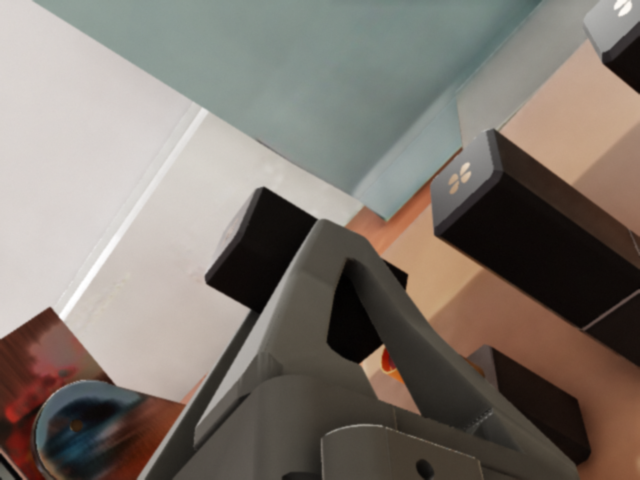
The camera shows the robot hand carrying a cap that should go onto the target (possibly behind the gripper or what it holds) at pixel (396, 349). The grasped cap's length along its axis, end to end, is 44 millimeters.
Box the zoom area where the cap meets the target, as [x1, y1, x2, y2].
[170, 160, 450, 440]
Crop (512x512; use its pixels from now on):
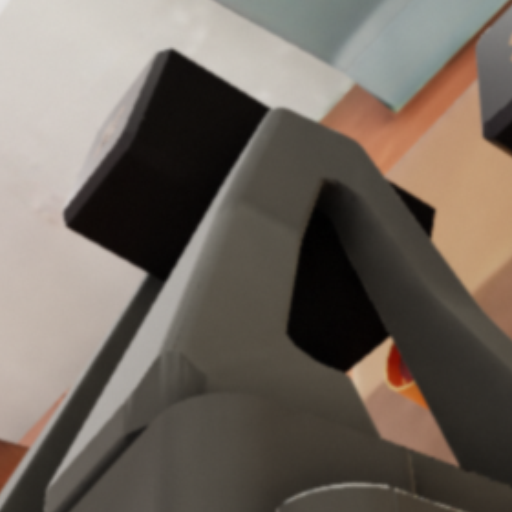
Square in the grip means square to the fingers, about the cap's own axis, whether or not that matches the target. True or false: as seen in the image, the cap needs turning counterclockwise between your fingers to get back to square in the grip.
True
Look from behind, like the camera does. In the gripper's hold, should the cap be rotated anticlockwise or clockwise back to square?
It should be rotated anticlockwise by 7 degrees.
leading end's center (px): x=384, y=292
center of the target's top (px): x=413, y=347
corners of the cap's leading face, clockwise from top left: x=354, y=275, x=437, y=200, x=420, y=312, x=331, y=385
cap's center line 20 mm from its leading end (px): x=262, y=221
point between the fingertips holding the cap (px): x=268, y=180
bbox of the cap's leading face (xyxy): [331, 200, 437, 385]
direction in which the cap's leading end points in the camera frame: [0.83, 0.50, 0.23]
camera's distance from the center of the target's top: 18.4 cm
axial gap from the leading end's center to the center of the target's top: 8 mm
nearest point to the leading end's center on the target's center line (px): x=368, y=321
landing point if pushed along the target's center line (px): x=429, y=318
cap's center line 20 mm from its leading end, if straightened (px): x=266, y=222
